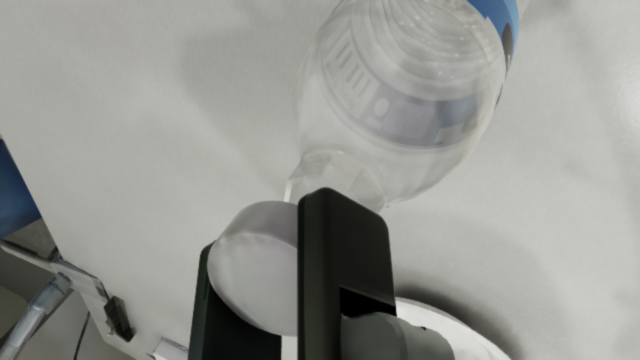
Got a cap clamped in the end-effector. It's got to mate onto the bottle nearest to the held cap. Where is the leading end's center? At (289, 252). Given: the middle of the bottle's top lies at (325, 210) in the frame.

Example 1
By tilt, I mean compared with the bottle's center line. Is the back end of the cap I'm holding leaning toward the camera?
Yes.

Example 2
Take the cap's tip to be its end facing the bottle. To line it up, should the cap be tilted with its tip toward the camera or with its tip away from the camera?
Tilt it 13.0° with its tip toward the camera.

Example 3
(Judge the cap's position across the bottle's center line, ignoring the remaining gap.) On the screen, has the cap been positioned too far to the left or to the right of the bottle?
It has been positioned too far to the left.

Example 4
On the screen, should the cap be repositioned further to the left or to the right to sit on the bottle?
It should be repositioned further to the right.

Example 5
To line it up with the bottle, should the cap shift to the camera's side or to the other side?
the other side

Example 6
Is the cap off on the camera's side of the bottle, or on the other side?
the camera's side

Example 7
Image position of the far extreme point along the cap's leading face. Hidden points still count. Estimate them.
(269, 288)

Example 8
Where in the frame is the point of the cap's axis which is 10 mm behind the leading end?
(272, 283)

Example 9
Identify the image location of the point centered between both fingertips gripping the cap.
(291, 232)

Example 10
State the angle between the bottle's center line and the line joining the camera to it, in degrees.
54.0 degrees

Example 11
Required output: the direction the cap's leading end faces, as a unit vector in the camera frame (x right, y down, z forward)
[0.32, -0.53, 0.79]

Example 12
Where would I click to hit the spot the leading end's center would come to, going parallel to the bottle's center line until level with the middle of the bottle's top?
(318, 203)

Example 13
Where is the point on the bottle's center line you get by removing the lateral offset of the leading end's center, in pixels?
(297, 259)

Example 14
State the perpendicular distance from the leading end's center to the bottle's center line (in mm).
2.5 mm
